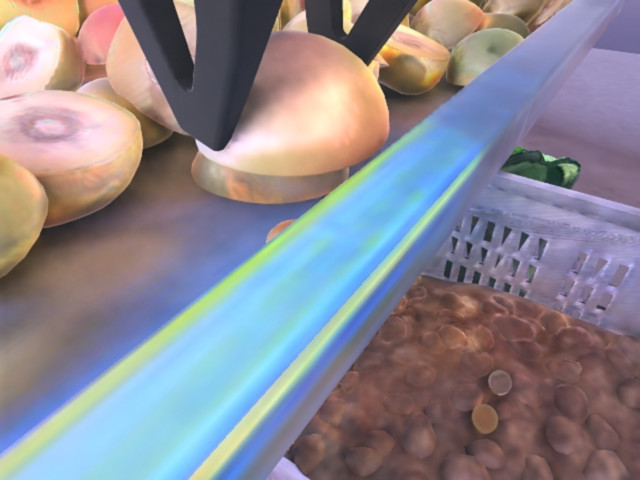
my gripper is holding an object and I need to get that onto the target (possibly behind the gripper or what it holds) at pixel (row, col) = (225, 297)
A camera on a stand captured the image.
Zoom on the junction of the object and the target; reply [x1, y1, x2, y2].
[180, 50, 470, 340]
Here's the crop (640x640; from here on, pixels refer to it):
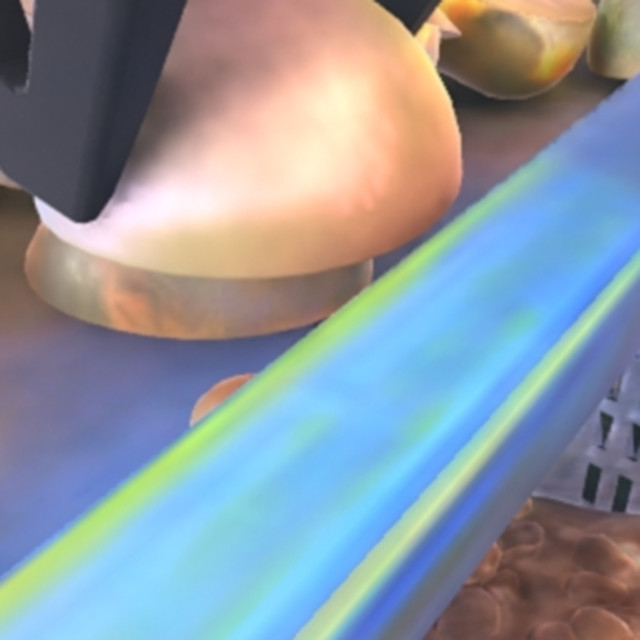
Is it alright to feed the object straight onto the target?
Yes. It's lined up and straight, so guide it straight on.
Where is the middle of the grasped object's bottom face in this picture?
x=249, y=176
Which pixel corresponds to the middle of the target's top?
x=258, y=386
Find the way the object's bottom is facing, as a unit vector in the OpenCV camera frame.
[0.02, 0.78, 0.63]
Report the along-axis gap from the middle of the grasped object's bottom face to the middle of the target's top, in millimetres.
36.3 mm
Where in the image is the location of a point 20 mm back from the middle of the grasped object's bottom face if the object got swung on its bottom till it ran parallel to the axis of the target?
x=238, y=18
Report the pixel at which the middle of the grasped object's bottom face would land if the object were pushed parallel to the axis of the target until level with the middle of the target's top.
x=265, y=390
